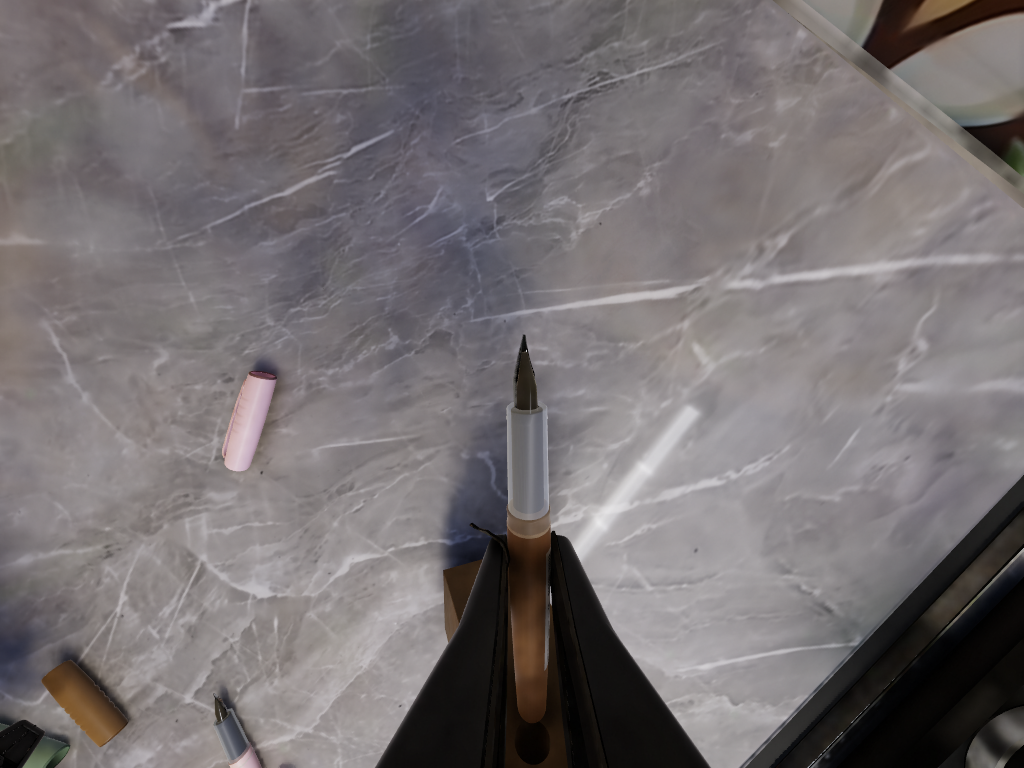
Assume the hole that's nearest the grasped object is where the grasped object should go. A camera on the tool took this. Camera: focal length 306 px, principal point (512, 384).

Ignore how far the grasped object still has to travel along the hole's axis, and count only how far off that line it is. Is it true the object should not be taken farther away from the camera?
Yes
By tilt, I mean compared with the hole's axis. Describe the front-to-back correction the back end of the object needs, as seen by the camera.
Leaning away from the camera
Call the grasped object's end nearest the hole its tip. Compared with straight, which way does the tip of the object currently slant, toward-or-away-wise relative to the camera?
Away from the camera
